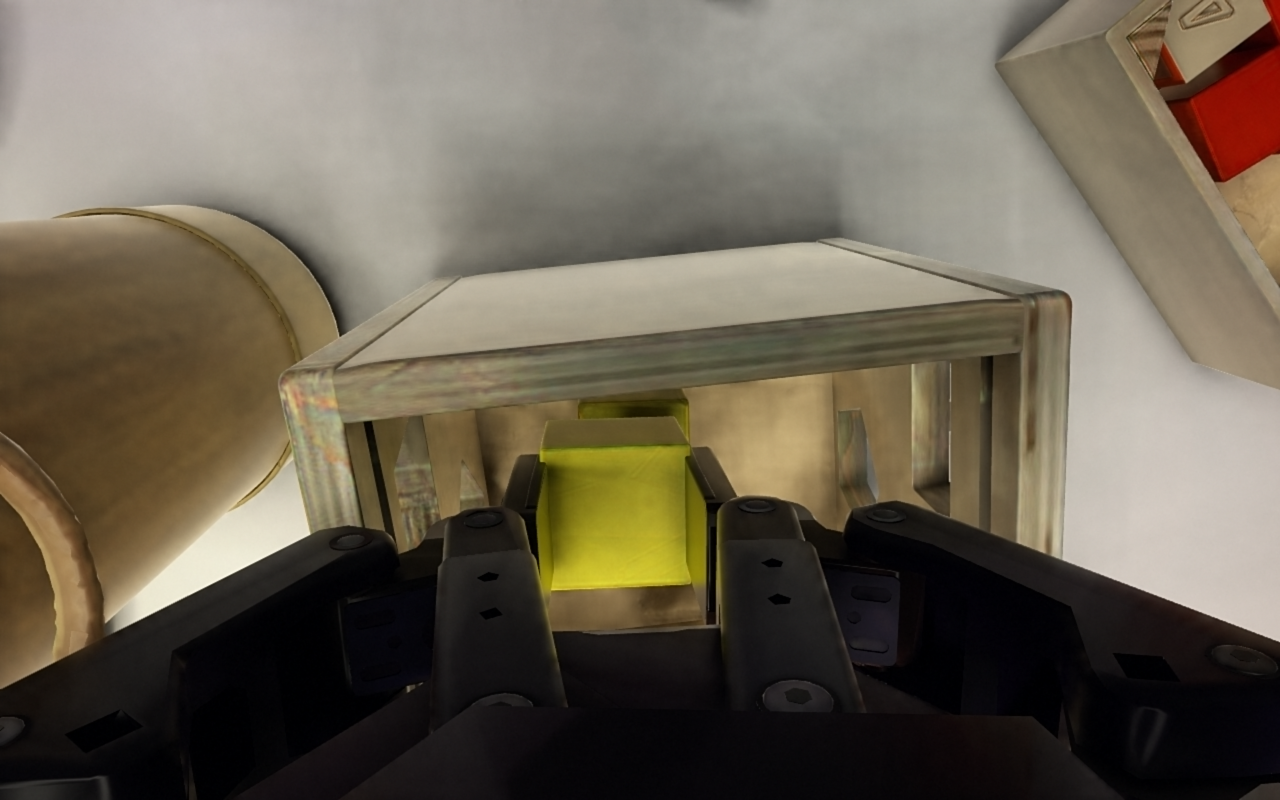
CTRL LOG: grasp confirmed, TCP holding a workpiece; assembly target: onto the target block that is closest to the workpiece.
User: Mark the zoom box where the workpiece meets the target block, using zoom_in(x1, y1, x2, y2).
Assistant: zoom_in(520, 360, 770, 610)
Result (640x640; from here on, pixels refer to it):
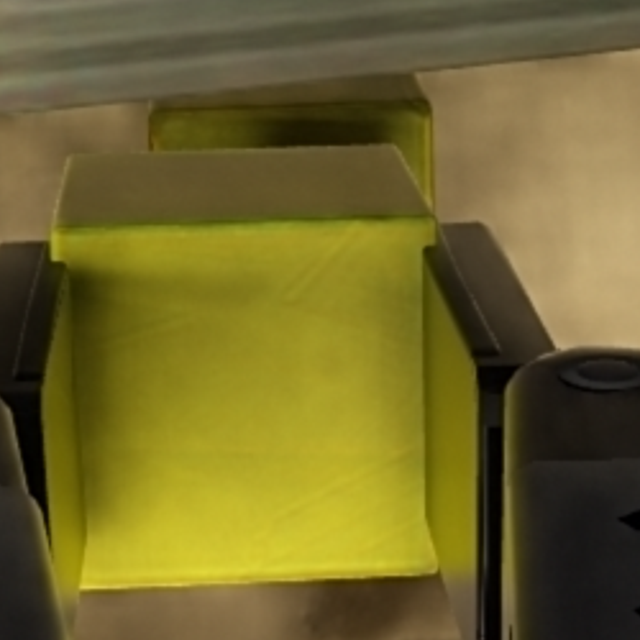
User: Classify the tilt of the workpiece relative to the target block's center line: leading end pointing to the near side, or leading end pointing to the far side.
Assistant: far side
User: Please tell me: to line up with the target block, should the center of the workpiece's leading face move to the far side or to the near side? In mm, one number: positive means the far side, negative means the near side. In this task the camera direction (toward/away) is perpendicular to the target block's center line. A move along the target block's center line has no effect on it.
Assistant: 4.2
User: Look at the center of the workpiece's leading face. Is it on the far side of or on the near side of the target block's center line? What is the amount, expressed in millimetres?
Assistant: near side, 4.2 mm
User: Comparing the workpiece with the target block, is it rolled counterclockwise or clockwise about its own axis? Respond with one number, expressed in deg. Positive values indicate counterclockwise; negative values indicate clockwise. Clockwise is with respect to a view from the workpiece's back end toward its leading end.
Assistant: -1
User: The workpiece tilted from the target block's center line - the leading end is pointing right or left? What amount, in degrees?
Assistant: left, 1°
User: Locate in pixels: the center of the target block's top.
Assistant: (295, 242)
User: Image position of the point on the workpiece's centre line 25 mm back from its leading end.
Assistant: (247, 393)
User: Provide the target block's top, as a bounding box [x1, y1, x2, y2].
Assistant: [146, 100, 438, 380]
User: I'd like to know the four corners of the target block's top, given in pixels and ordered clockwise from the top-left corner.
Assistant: (146, 112), (434, 100), (438, 367), (159, 380)
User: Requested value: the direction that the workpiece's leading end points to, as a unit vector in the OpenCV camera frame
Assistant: [-0.07, -0.18, 0.98]
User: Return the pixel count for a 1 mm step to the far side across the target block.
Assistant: 9.2
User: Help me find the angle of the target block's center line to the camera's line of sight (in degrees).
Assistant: 19°
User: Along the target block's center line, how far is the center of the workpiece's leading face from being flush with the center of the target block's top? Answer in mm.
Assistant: 28.1 mm
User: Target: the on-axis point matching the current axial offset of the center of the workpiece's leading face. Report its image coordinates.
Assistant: (309, 342)
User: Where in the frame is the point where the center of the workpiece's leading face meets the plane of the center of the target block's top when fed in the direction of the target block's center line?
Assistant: (231, 209)
